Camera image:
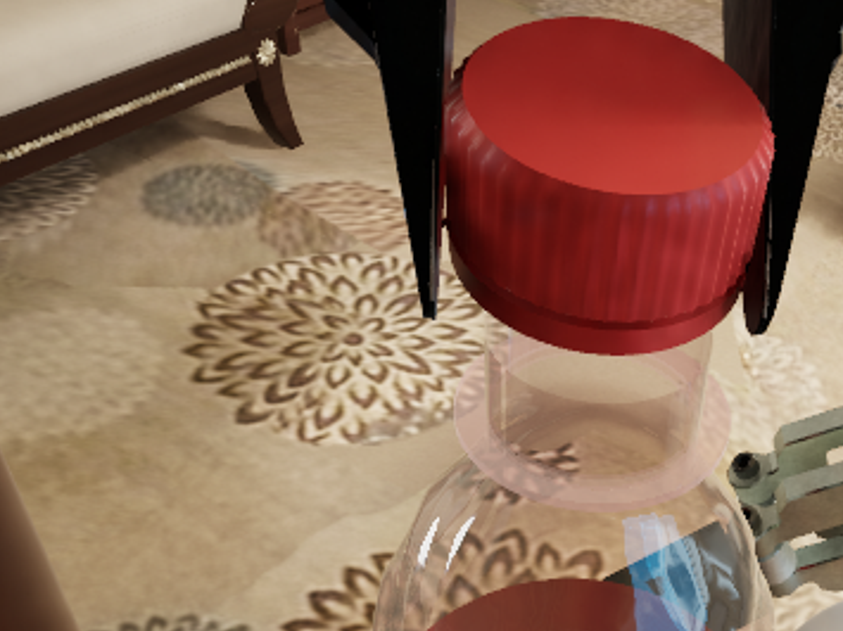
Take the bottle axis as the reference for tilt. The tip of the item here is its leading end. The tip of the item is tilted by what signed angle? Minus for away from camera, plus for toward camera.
-8°
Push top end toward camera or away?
away
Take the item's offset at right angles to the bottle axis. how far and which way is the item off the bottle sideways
1 mm left
